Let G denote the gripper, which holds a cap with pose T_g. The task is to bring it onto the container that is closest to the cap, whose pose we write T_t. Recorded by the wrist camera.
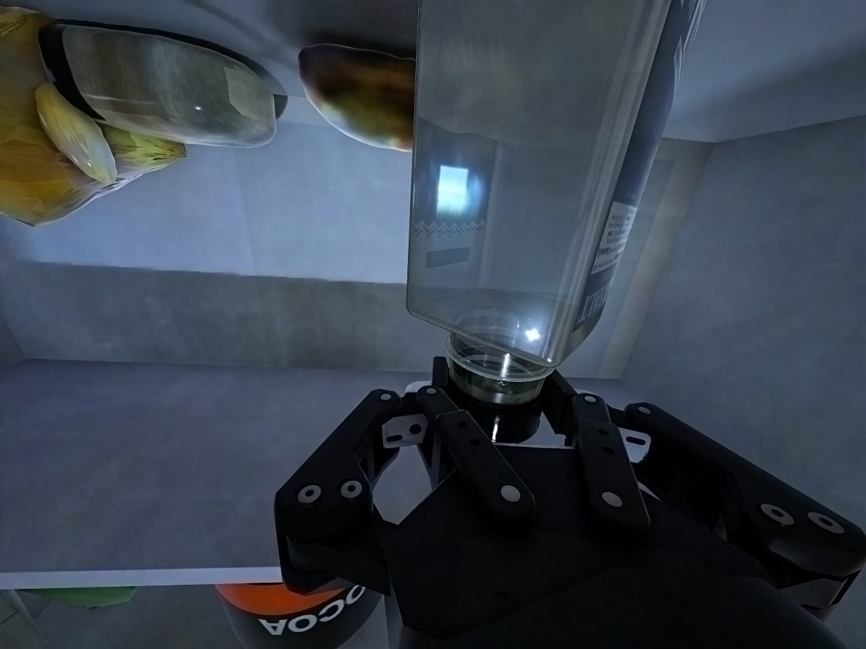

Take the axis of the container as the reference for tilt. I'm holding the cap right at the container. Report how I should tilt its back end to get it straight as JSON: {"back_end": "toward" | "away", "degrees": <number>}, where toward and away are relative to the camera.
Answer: {"back_end": "away", "degrees": 5}
